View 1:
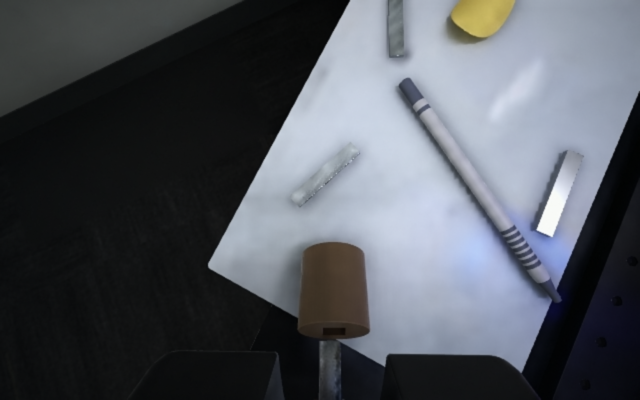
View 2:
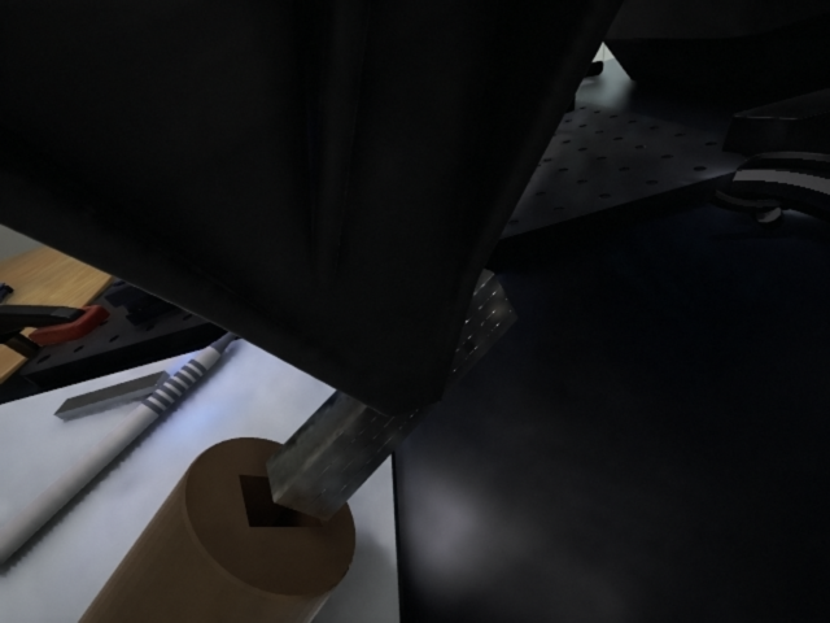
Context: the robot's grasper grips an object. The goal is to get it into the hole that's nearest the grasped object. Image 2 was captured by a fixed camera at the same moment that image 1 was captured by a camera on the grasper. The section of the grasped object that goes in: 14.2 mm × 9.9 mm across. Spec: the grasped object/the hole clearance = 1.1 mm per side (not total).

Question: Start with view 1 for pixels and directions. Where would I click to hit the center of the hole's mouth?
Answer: (333, 331)
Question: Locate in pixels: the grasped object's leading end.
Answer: (329, 340)
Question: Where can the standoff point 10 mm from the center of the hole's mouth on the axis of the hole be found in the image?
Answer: (333, 353)
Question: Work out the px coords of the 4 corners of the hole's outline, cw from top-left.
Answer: (321, 327), (345, 327), (345, 335), (322, 335)
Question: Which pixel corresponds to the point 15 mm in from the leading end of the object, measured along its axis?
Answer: (329, 374)
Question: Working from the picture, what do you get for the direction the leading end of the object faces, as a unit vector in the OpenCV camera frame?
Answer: [0.01, -0.90, 0.43]
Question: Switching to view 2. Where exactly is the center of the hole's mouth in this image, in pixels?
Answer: (281, 501)
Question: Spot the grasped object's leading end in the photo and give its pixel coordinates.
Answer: (295, 493)
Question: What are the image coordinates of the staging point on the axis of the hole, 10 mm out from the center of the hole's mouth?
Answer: (309, 462)
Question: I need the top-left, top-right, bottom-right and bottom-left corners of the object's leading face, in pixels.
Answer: (264, 463), (314, 483), (326, 522), (271, 505)
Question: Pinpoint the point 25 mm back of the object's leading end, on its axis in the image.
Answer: (384, 400)
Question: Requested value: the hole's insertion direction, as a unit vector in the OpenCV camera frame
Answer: [-0.59, 0.81, 0.03]
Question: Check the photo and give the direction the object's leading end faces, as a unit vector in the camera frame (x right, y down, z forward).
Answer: [-0.70, 0.71, -0.10]
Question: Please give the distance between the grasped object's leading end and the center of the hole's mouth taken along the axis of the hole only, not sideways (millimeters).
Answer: 4.3
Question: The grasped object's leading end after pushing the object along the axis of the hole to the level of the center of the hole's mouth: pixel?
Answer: (283, 510)
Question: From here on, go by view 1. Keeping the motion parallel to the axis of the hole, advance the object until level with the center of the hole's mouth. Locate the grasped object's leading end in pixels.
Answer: (329, 331)
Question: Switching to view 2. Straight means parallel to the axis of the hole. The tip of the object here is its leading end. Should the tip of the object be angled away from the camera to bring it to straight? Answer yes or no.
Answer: yes
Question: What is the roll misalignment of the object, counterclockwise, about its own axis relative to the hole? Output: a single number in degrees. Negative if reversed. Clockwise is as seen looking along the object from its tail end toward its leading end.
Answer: -4.5
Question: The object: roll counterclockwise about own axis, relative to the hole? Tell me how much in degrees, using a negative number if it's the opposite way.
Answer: -4.5
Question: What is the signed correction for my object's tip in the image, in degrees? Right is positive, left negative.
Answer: 8.2°
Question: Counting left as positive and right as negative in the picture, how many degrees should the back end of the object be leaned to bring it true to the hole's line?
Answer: 8.2°
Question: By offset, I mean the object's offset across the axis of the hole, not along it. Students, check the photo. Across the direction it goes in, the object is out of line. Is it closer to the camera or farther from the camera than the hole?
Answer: Closer
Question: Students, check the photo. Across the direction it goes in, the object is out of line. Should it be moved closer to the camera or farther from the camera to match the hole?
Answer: Farther
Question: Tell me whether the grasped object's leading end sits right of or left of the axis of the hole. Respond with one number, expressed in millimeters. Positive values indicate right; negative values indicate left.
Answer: 1.4
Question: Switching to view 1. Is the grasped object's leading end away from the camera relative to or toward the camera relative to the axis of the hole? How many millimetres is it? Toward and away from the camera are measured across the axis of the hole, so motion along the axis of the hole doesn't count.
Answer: 0.1 mm toward
